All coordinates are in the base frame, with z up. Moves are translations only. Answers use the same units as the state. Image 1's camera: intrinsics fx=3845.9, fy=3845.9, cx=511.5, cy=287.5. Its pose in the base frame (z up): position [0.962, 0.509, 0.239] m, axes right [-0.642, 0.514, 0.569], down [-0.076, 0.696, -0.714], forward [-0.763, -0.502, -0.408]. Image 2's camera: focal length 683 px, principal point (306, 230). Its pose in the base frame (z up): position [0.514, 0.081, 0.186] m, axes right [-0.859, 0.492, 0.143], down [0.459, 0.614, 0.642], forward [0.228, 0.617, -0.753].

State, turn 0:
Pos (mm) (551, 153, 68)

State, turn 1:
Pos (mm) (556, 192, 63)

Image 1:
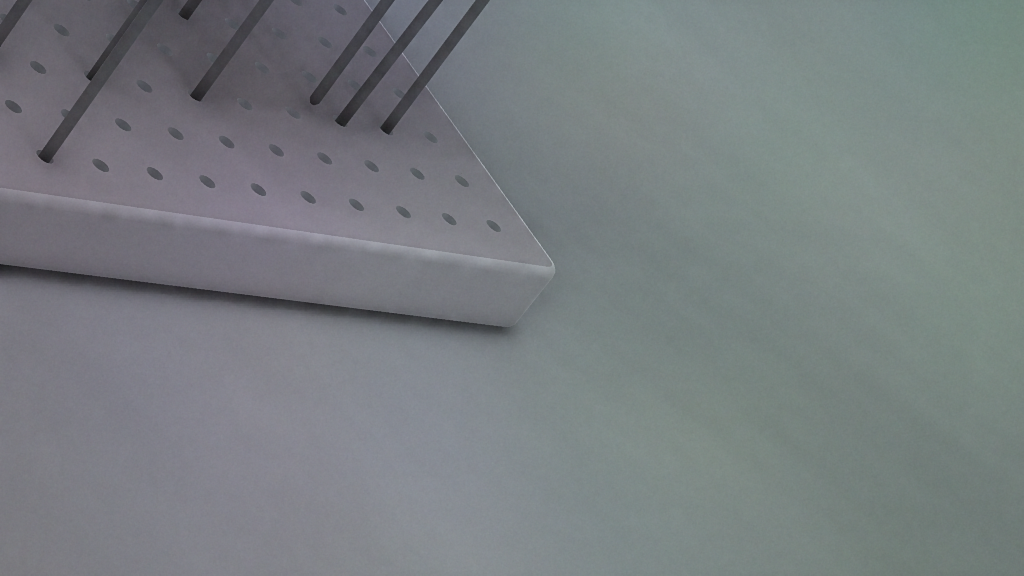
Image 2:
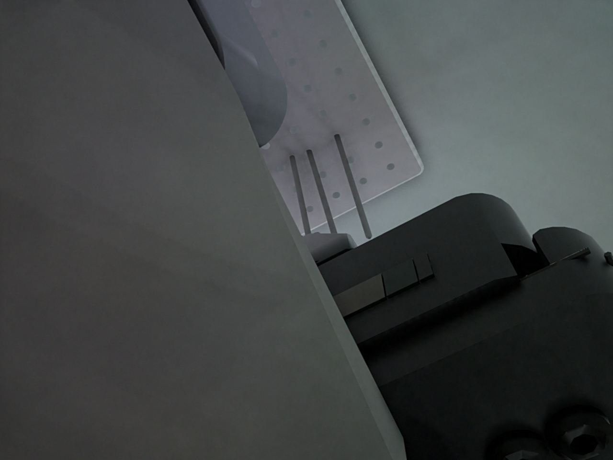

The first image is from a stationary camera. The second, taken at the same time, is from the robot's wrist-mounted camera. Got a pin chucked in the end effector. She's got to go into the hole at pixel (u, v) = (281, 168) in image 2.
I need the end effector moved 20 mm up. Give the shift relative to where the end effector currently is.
(0, 0, 20)
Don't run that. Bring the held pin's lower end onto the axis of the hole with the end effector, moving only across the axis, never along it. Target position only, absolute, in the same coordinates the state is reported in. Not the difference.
(561, 194, 63)
